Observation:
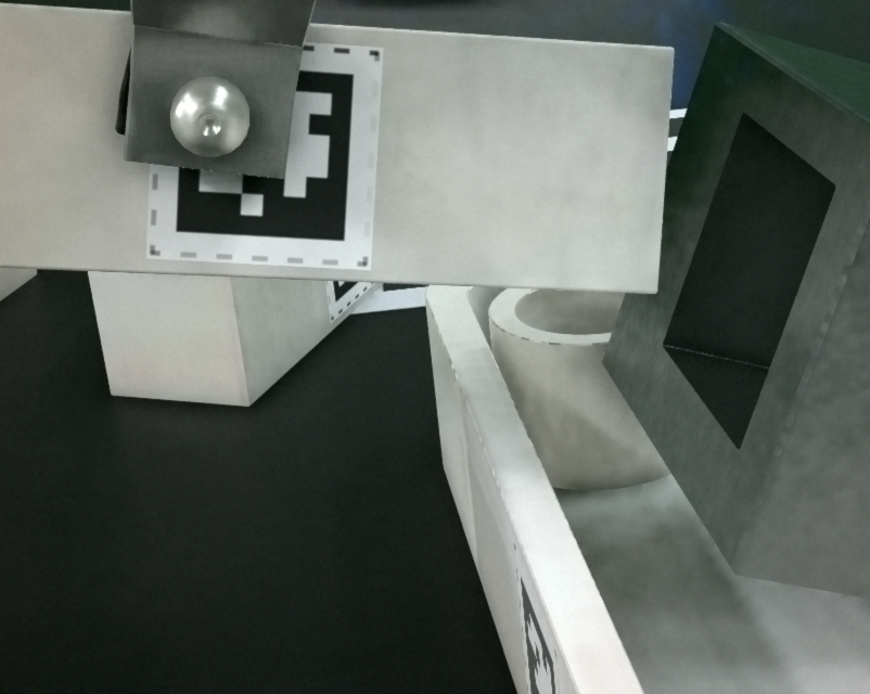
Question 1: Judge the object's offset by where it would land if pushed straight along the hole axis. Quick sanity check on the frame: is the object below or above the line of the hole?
Above
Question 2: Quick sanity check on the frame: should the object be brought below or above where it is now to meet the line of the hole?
Below
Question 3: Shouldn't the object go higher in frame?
No
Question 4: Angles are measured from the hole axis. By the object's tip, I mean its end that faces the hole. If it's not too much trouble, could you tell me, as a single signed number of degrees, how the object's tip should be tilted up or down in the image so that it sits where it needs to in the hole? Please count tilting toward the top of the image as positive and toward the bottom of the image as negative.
-10.5°
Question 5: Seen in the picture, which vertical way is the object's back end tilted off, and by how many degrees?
Down, 10.5°
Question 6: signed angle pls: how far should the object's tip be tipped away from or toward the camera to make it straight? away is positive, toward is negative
+5.6°
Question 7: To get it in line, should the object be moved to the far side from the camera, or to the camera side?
To the camera side, 19.2 mm.
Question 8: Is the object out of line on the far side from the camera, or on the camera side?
On the far side from the camera, 19.2 mm.
